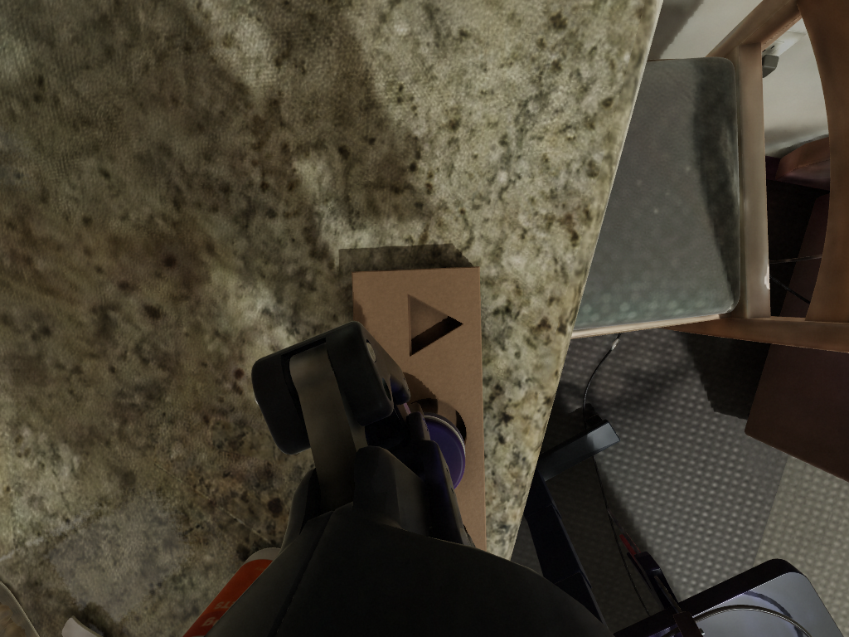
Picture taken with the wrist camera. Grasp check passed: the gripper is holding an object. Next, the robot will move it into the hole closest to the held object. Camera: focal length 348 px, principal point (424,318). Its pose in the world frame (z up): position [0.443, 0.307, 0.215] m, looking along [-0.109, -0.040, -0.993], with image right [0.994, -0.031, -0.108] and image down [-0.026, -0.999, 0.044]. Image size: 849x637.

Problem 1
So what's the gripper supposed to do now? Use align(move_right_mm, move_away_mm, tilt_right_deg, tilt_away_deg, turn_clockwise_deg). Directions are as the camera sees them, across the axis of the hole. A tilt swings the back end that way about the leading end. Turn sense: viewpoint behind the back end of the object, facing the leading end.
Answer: align(-0.1, -2.9, 0, 1, 0)
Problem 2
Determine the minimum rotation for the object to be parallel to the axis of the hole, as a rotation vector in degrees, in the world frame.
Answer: [1, 0, 0]
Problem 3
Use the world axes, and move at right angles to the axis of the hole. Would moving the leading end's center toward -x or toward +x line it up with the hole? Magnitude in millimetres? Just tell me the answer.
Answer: 0.6 mm +x
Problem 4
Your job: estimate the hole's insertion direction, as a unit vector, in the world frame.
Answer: [0.00, 0.00, -1.00]
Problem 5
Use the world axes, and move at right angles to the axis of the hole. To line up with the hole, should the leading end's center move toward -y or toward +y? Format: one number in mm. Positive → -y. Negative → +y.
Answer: -2.8
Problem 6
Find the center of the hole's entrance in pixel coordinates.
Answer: (430,434)
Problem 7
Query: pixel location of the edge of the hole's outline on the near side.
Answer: (438,399)
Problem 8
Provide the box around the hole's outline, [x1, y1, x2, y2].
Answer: [394, 398, 466, 469]
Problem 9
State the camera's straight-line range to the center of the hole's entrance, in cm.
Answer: 20.5 cm
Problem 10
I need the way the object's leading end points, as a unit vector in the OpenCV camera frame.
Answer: [0.10, -0.03, 0.99]
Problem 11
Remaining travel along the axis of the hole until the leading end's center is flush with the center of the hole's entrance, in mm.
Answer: 14.2 mm
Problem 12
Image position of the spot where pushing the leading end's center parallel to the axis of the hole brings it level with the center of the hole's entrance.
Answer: (429,439)
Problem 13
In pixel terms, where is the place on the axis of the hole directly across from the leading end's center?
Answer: (427,444)
